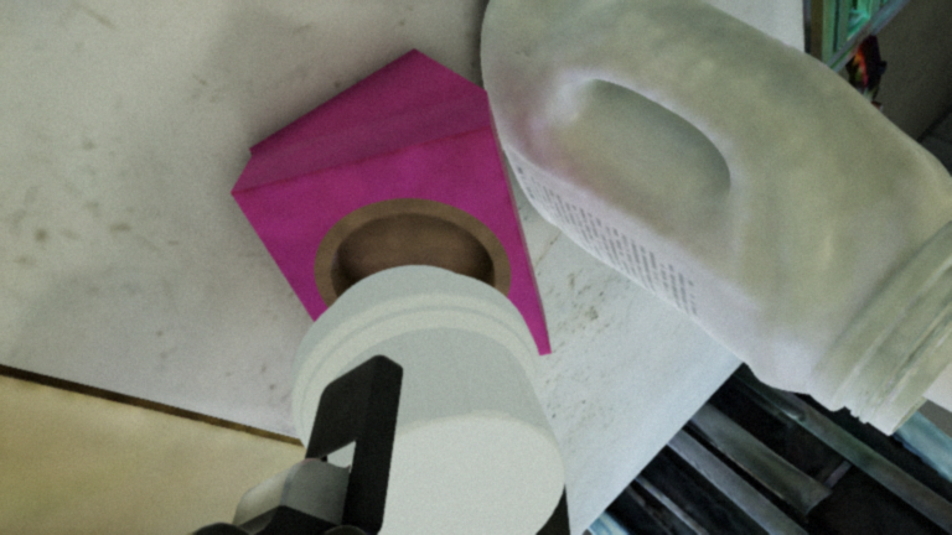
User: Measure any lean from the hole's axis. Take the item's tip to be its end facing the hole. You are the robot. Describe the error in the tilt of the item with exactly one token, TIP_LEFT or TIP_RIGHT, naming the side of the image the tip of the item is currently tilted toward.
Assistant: TIP_LEFT
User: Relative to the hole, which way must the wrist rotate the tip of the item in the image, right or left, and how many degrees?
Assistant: Right, 11.4 degrees
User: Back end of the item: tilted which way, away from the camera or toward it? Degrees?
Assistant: Toward the camera, 11.0°
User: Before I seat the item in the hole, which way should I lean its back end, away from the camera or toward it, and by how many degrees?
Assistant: Away from the camera, by 11.0 degrees.
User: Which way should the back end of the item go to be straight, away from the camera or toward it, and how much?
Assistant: Away from the camera, 11.0 degrees.
